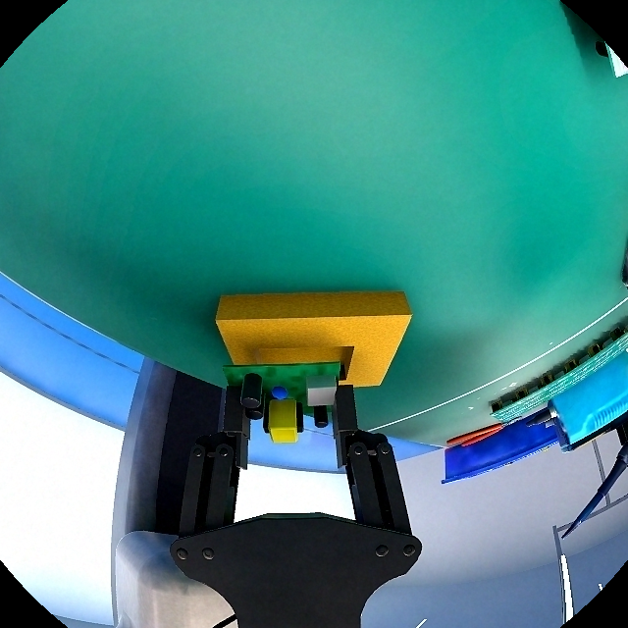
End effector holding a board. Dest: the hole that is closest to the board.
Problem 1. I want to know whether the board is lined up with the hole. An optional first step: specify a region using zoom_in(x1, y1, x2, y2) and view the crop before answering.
zoom_in(160, 230, 400, 470)
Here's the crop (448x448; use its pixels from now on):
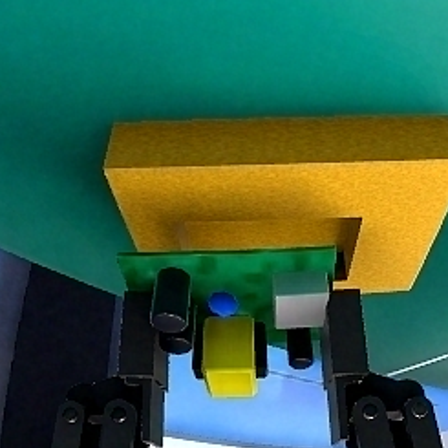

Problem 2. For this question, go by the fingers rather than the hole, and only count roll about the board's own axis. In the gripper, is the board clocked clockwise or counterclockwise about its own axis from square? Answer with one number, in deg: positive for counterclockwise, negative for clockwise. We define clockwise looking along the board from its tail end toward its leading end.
+1.5

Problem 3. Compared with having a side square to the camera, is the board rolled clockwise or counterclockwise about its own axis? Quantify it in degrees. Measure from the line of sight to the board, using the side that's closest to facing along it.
counterclockwise, 5.3°

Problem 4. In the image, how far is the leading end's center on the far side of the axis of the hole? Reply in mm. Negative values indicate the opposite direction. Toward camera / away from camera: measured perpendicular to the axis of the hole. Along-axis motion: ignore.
-13.7

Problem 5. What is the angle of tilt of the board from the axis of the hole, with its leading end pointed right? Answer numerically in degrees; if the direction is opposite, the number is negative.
-0.1

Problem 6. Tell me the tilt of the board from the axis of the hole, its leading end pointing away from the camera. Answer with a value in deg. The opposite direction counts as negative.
+12.7

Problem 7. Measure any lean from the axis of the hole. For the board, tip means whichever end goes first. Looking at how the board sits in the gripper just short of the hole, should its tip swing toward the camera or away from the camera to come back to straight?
Its tip should swing 12.7° toward the camera.
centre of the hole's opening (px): (269, 255)
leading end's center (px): (231, 300)
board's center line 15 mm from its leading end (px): (230, 353)
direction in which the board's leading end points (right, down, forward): [-0.06, -0.60, 0.80]
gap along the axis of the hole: 20.0 mm
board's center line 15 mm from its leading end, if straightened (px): (231, 359)
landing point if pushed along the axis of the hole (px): (232, 230)
